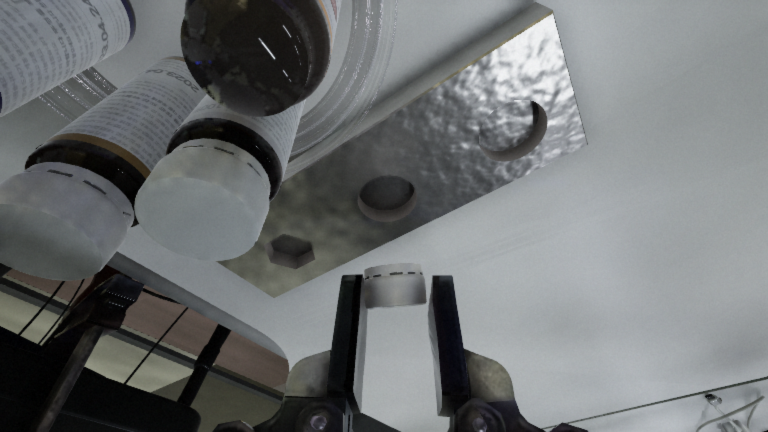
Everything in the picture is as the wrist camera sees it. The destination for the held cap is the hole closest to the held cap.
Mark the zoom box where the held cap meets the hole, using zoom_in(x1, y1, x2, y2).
zoom_in(280, 130, 470, 320)
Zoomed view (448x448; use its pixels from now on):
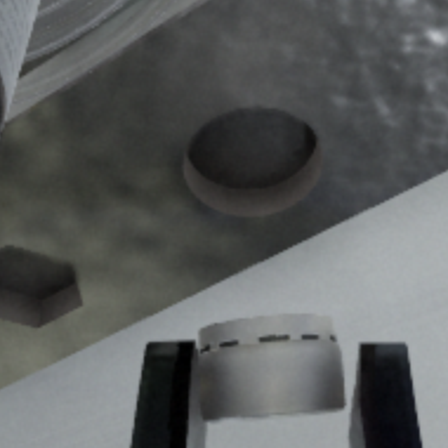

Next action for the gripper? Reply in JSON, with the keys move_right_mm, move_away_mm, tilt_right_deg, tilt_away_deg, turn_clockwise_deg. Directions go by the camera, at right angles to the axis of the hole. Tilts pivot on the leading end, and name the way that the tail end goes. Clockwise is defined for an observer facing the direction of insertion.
{"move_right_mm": 0.6, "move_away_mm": -2.2, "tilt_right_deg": 0, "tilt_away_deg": -32, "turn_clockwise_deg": 0}

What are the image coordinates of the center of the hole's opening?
[253, 165]

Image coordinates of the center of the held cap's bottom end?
[265, 325]

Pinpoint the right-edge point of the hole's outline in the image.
[323, 158]

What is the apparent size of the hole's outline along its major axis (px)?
140 px

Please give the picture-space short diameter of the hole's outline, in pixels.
109 px

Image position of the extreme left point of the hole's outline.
[183, 172]

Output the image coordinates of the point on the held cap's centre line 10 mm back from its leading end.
[271, 392]

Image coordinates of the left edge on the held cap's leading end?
[198, 331]

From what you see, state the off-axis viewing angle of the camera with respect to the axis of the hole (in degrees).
39°

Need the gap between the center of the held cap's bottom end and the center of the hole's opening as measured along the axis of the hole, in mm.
36.1 mm

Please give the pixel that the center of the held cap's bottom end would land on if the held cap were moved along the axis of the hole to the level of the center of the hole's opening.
[250, 174]

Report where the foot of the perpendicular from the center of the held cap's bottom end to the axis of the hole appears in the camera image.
[268, 315]
